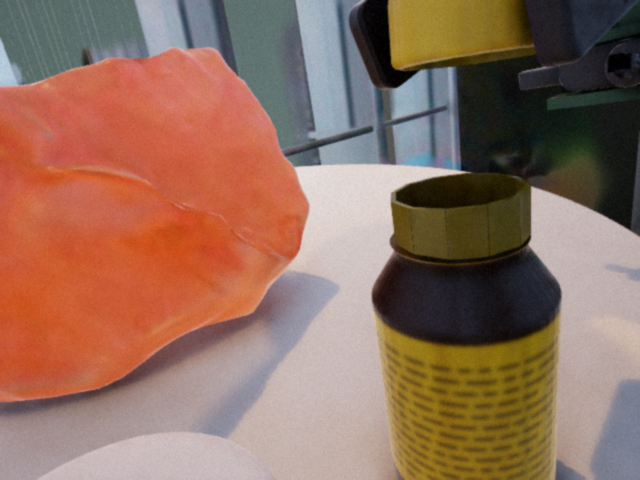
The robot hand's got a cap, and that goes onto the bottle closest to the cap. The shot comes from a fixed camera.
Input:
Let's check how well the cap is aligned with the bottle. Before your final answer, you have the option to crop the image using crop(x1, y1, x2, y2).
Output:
crop(270, 0, 640, 370)
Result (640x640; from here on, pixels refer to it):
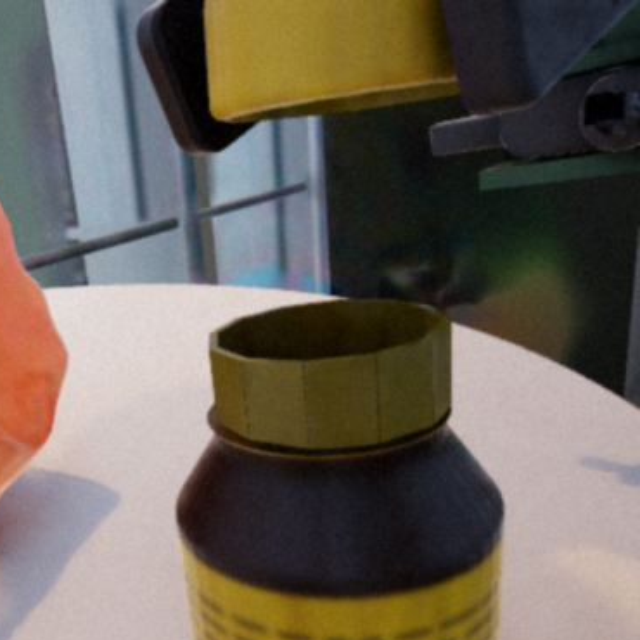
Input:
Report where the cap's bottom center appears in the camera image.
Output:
(368, 103)
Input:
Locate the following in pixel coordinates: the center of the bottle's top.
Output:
(322, 326)
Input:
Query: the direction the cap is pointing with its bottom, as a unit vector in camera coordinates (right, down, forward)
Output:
[0.13, 0.95, 0.28]
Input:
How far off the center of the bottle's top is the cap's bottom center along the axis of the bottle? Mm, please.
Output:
31.4 mm
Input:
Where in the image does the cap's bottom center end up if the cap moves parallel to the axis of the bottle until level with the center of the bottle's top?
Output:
(375, 328)
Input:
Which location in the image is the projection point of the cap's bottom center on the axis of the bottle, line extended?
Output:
(310, 112)
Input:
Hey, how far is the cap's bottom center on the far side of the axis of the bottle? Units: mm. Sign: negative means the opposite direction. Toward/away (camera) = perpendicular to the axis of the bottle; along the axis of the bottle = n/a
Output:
-3.3
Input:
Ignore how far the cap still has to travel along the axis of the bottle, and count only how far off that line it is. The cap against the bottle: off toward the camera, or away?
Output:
toward the camera
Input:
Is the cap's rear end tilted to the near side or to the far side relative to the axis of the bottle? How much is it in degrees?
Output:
4 deg to the far side
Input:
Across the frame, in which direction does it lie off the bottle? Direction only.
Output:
right
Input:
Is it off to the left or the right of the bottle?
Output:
right
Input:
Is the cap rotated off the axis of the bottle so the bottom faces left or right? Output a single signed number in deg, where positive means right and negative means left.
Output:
-1
